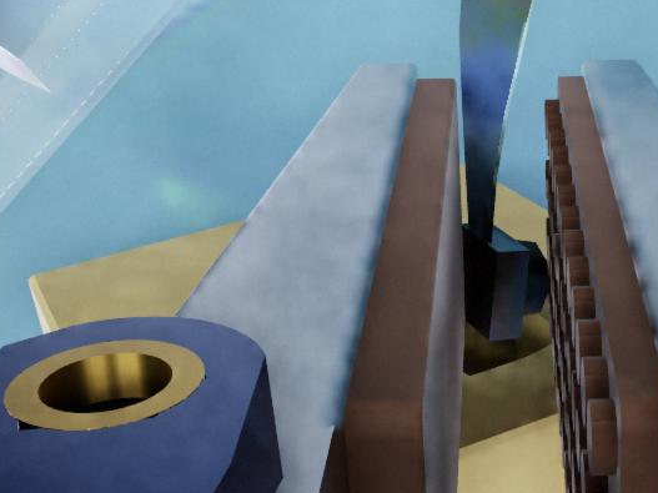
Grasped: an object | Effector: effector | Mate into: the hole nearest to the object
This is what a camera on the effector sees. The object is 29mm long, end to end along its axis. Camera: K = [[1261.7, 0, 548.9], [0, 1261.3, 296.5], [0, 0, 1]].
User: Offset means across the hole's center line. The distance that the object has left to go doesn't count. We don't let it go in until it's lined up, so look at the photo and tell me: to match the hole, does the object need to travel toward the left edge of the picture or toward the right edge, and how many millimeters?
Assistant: Toward the left edge, 1.6 mm

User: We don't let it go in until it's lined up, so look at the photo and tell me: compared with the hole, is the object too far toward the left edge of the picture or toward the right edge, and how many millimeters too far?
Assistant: Toward the right edge, 1.6 mm

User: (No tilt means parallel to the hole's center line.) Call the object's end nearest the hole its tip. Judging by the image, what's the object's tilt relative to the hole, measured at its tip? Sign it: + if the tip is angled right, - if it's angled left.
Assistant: -11°

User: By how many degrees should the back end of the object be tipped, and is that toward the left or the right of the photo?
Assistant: 11°, toward the left.

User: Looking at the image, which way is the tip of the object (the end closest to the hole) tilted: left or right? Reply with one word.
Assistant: left

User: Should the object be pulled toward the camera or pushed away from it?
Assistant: pushed

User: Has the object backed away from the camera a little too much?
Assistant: No

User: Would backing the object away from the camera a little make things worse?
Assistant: No

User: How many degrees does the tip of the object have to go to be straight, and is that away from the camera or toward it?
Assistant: 3°, away from the camera

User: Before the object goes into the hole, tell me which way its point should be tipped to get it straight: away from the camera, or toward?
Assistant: Away
